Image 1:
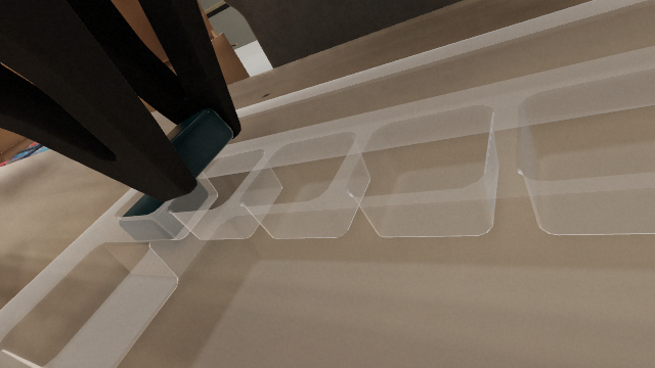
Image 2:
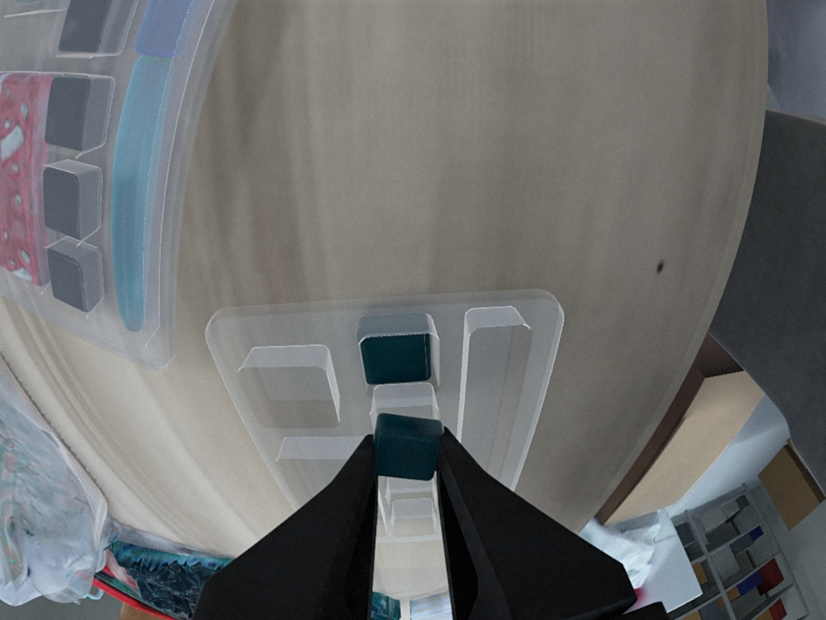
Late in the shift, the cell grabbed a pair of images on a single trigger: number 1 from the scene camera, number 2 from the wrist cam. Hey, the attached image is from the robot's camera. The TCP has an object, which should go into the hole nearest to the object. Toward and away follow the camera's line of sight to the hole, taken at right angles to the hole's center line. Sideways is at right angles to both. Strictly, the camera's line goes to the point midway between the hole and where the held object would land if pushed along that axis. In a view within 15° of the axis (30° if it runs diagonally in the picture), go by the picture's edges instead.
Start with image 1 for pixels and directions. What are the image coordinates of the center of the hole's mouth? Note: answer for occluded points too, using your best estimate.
[215, 180]

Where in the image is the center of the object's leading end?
[197, 166]

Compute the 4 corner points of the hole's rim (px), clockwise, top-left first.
[212, 159], [268, 148], [221, 208], [162, 212]

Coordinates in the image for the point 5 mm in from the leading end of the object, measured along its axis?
[182, 152]

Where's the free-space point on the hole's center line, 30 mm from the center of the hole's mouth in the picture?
[135, 78]

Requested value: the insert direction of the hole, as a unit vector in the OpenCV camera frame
[0.43, 0.74, 0.51]

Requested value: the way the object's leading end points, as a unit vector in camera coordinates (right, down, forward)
[0.59, 0.68, 0.44]

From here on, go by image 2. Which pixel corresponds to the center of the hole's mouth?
[405, 430]

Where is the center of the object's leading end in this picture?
[406, 437]

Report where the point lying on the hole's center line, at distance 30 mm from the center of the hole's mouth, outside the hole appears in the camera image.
[410, 510]

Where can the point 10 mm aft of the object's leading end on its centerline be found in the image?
[405, 459]

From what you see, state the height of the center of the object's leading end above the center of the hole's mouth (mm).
5

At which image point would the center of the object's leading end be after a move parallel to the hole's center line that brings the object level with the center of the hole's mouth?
[405, 425]

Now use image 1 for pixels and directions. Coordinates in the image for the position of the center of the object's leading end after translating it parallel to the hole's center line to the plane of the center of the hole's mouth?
[209, 181]

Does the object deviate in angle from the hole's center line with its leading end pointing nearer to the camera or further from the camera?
Nearer

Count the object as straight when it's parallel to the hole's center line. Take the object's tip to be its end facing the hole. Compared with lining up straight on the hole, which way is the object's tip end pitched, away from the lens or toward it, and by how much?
Toward the lens, 7°

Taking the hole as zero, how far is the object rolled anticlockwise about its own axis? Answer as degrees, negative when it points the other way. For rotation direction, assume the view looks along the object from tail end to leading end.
-11

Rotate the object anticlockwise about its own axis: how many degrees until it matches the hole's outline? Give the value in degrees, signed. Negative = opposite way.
11

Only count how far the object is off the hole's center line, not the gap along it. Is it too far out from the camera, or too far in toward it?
Too far out from the camera, 2 mm.

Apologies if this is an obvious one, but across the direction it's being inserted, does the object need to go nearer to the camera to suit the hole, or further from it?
nearer

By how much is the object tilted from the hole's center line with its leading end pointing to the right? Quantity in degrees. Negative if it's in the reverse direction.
8

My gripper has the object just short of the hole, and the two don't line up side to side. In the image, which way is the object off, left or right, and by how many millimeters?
Left, 1 mm

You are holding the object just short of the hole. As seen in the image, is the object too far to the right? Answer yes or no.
No

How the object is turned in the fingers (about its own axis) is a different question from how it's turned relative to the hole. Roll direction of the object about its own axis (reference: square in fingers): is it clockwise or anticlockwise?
Clockwise
